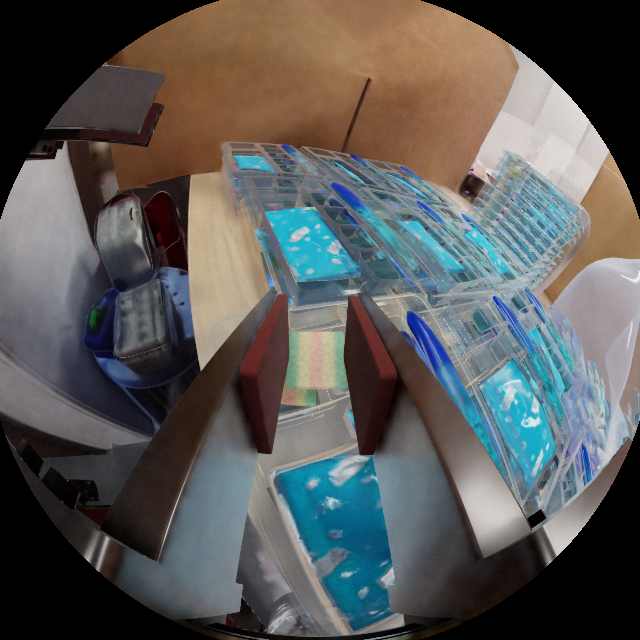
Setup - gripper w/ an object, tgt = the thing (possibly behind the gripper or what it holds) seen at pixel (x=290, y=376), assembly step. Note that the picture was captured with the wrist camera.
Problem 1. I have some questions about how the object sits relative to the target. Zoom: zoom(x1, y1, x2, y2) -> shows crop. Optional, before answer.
zoom(250, 300, 410, 460)
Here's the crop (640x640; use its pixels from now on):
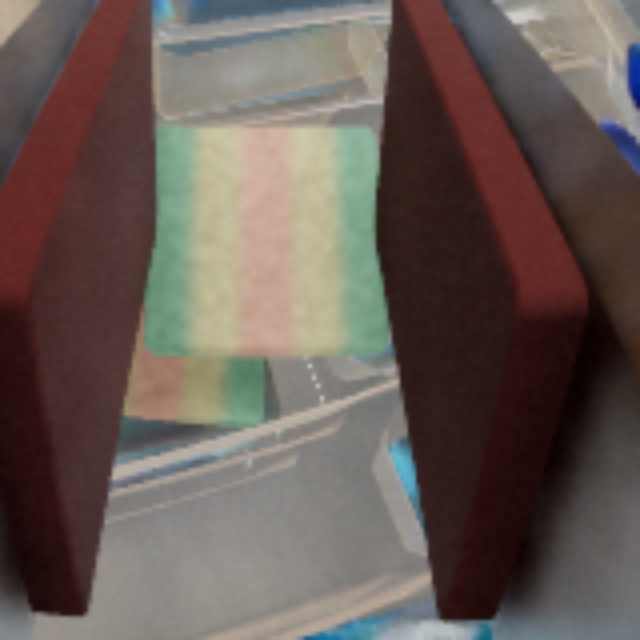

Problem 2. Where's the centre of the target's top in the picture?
(163, 307)

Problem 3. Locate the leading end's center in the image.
(265, 243)

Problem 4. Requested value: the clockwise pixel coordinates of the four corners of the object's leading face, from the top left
(156, 138), (372, 139), (387, 356), (145, 357)

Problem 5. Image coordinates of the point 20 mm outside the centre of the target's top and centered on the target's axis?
(196, 212)

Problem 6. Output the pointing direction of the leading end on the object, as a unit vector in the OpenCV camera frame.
[-0.04, 0.54, 0.84]

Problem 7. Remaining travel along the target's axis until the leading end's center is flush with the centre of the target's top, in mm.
10.6 mm

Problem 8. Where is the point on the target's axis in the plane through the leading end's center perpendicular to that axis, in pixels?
(178, 262)

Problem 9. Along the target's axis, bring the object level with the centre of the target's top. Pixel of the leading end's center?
(241, 289)

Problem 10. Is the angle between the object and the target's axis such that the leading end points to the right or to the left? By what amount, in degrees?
Right, 10°

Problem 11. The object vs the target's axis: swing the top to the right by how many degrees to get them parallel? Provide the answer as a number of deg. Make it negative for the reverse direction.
10

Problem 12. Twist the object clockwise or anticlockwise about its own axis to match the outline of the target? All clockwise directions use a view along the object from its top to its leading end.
Clockwise

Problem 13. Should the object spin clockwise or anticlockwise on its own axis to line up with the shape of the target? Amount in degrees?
Clockwise, 2°

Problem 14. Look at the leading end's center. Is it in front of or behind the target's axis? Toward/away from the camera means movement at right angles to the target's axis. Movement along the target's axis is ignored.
Behind

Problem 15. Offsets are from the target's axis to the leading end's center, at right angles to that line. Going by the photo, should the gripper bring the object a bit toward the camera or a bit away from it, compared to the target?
A bit toward the camera, 5.2 mm.

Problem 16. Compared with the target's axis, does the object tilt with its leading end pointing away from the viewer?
Yes
